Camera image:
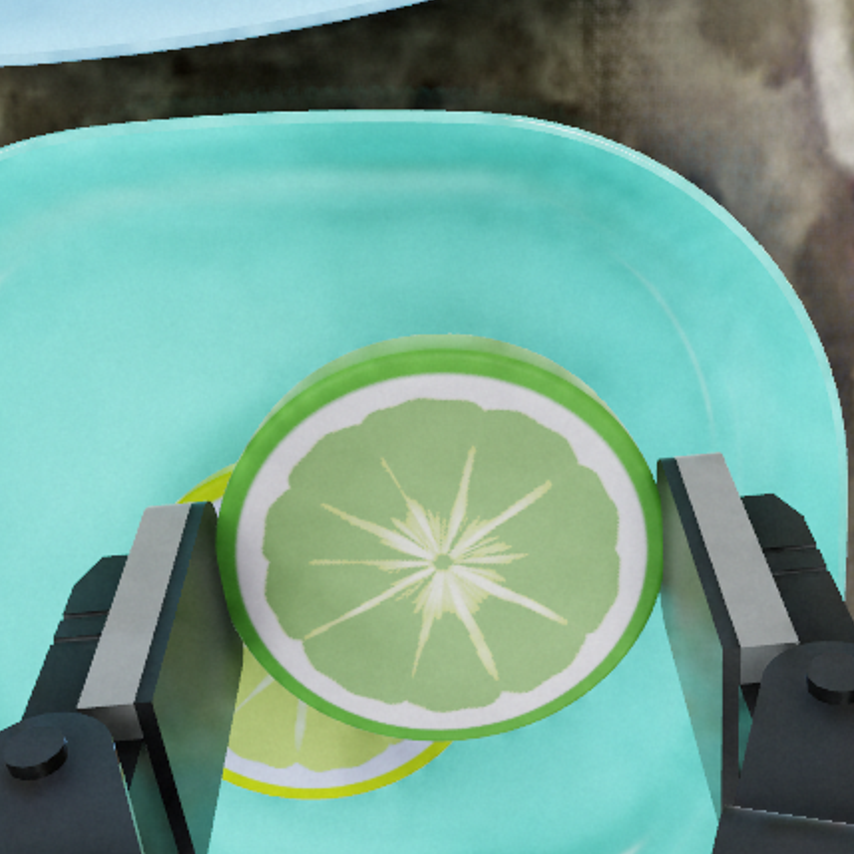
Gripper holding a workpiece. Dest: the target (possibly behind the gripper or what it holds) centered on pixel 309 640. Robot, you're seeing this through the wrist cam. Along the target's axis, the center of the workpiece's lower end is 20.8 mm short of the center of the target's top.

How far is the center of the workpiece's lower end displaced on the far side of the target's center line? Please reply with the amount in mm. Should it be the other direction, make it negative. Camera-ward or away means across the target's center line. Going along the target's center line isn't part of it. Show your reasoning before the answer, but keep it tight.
Leading end at (441, 527), target at (309, 640)
Gap along the axis ≈ 20.8 mm
Pushed straight on, it lands at (437, 471)
Its miss has a component of 176.4 px towards the camera
Scale that way ≈ 6.91 px/mm
Offset = 176.4 / 6.91 = 25.5 mm
Answer: -25.5
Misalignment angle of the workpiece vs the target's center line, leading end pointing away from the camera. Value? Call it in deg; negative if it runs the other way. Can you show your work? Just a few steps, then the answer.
Leading end at (441, 527)
10 mm back along its center line: (443, 571)
If it were straight, that would be at (443, 560)
The difference has a component of 11.7 px away from the camera
At about 8.42 px/mm, that's 11.7 / 8.42 = 1.4 mm
Its rear end leans asin(1.4 / 10) = 8° that way, so its leading end points towards the camera
Answer: -8
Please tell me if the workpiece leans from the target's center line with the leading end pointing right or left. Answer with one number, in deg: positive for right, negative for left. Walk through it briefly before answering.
Leading end at (441, 527)
10 mm back along its center line: (443, 571)
If it were straight, that would be at (443, 560)
The difference has a component of 0.6 px right
At about 9.09 px/mm, that's 0.6 / 9.09 = 0.1 mm
Its rear end leans asin(0.1 / 10) = 1° that way, so its leading end points left
Answer: -1
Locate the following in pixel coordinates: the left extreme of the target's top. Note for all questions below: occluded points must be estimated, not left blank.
(116, 630)
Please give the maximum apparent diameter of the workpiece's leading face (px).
418 px
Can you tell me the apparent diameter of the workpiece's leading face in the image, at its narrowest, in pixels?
365 px
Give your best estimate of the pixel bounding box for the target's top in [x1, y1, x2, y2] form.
[120, 464, 494, 800]
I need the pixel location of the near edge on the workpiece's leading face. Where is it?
(458, 330)
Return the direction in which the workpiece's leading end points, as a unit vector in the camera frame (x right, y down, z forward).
[-0.05, -0.49, 0.87]
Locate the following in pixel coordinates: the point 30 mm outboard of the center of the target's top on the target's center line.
(292, 753)
